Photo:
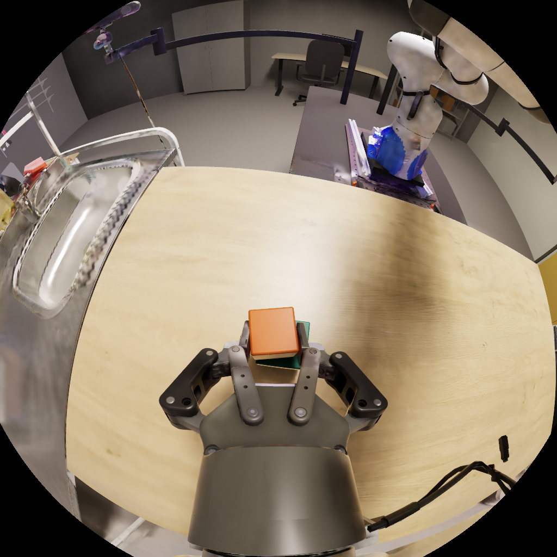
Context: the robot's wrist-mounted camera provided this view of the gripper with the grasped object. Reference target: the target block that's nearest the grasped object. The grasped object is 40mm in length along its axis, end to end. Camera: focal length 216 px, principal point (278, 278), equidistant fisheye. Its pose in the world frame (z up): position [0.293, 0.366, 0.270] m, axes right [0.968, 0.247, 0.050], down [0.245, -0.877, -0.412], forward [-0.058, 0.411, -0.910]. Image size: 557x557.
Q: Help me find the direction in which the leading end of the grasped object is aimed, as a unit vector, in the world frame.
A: [0.02, -0.04, -1.00]
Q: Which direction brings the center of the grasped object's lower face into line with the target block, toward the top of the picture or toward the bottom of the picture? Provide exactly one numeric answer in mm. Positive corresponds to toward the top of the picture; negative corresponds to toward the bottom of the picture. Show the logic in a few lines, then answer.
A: Leading end at (272, 339), target block at (283, 342)
Gap along the axis ≈ 3.9 mm
Pushed straight on, it lands at (272, 339)
Its miss has a component of 2.7 px toward the top of the picture
Scale that way ≈ 0.97 px/mm
Offset = 2.7 / 0.97 = 2.8 mm
Final answer: -2.8
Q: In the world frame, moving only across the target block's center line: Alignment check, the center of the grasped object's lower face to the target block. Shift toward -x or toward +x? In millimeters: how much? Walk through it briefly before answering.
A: Move to the right ≈ 11.4 mm, along [0.97, 0.25, 0.00]
Move toward the bottom of the picture ≈ 2.8 mm, along [0.25, -0.97, 0.00]
x: 11.4 × 0.97 + 2.8 × 0.25 = 11.8 mm
Final answer: +x, 11.8 mm
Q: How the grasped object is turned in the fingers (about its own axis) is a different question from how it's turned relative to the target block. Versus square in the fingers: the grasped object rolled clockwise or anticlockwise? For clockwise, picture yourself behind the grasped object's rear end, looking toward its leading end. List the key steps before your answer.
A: Across its leading end, its midline runs from (252, 340) to (291, 337)
Square in the fingers, that would run from (252, 338) to (292, 339)
So it's rolled about 6° anticlockwise
Final answer: anticlockwise
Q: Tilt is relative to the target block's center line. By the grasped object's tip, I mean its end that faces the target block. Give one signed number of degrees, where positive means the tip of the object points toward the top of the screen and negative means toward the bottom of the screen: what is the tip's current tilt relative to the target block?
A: -3
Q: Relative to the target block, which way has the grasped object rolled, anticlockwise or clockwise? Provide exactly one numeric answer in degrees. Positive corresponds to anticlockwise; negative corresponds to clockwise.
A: 13
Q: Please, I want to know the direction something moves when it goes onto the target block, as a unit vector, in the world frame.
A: [0.00, 0.00, -1.00]
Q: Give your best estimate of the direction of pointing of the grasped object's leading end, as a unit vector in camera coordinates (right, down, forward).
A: [-0.04, 0.46, 0.89]
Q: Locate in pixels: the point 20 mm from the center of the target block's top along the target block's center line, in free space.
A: (285, 340)
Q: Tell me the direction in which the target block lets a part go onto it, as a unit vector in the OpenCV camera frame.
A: [-0.05, 0.41, 0.91]
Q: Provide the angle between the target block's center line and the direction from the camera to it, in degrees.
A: 8°
